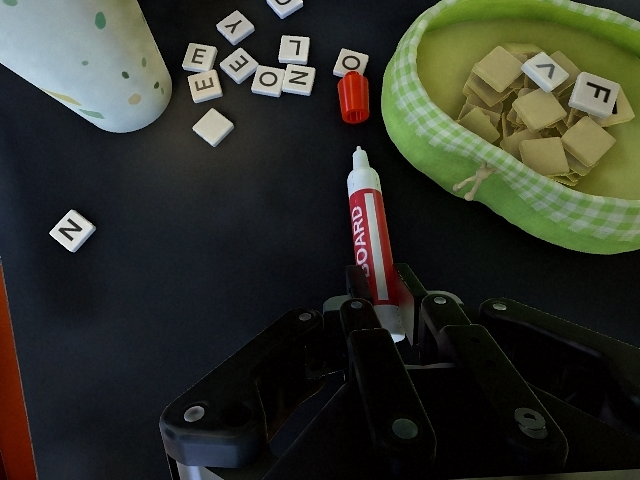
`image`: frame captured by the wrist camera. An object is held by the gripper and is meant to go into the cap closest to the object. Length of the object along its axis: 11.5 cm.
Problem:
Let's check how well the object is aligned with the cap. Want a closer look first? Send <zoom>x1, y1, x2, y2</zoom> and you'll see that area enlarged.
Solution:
<zoom>300, 90, 410, 200</zoom>
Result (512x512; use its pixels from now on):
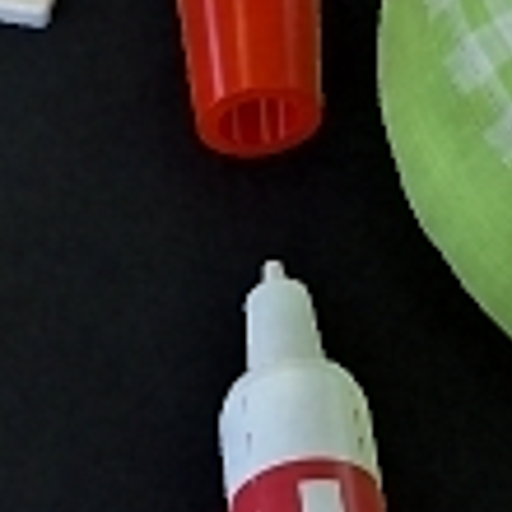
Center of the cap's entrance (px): (259, 122)
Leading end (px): (272, 264)
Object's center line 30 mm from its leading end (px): (297, 450)
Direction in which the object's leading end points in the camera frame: [-0.05, -0.87, 0.49]
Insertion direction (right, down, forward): [-0.06, -0.97, 0.23]
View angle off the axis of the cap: 58.0°
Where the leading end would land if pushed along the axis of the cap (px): (260, 138)
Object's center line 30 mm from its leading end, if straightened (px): (293, 484)

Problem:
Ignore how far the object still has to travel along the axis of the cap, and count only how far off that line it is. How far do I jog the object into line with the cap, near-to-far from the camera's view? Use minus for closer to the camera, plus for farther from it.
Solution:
-3.6 mm

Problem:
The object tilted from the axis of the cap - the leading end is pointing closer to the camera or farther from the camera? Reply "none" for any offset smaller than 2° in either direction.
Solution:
Farther

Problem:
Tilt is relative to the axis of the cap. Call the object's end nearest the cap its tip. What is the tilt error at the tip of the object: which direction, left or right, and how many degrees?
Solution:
Left, 1.8°

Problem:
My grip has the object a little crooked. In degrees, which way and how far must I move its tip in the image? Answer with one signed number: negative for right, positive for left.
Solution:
-1.8°
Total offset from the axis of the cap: 3.6 mm
